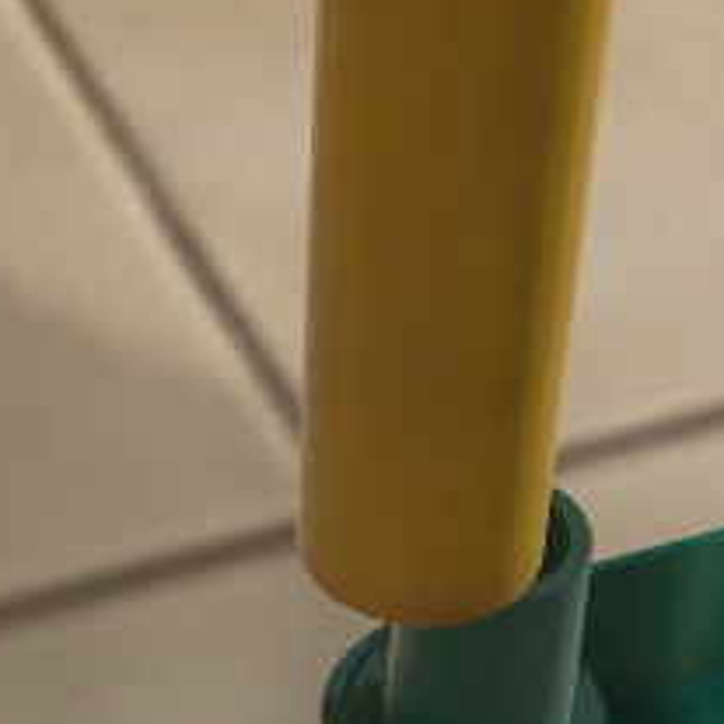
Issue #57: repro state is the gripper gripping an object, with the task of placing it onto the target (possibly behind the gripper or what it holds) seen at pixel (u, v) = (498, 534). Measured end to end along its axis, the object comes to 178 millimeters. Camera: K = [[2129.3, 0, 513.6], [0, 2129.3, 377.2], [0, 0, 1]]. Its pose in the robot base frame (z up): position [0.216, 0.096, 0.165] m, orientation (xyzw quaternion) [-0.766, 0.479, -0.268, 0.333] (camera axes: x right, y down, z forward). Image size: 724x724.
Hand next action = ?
Shift the object 6.2 mm right and 4.3 mm to the far side. Then guide it straight on.
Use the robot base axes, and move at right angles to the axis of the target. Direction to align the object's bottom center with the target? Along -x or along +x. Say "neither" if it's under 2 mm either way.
+x
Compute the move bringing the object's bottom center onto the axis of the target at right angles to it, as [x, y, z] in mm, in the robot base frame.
[6.2, -4.3, 0.0]
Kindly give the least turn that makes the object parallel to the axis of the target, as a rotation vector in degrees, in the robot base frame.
[1, -2, 0]
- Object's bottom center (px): (420, 540)
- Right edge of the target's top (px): (593, 544)
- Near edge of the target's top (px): (492, 602)
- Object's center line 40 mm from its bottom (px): (457, 103)
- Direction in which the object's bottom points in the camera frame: [-0.09, 0.79, 0.61]
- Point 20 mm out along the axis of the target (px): (521, 343)
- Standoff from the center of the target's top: 2.5 mm
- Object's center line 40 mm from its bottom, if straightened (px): (458, 114)
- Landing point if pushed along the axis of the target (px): (418, 562)
